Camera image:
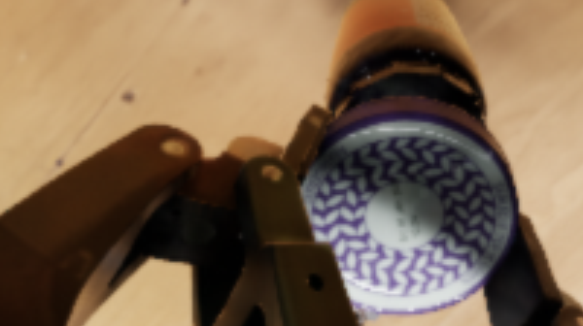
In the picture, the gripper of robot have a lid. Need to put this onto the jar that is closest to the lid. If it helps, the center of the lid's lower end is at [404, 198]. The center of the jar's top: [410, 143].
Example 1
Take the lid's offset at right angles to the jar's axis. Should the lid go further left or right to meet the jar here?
right
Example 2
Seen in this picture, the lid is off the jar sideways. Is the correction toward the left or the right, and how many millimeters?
Toward the right, 4 mm
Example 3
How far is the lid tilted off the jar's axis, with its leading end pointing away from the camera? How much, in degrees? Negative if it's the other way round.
5
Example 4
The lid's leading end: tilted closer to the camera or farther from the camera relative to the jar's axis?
farther
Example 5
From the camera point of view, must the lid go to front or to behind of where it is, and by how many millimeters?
To behind, 4 mm
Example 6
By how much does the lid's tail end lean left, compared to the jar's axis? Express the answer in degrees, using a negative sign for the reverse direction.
3
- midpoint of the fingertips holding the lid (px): [407, 173]
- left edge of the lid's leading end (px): [294, 208]
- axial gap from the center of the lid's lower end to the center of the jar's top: 36 mm
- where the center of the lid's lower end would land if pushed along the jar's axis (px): [399, 134]
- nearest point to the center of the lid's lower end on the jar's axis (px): [418, 208]
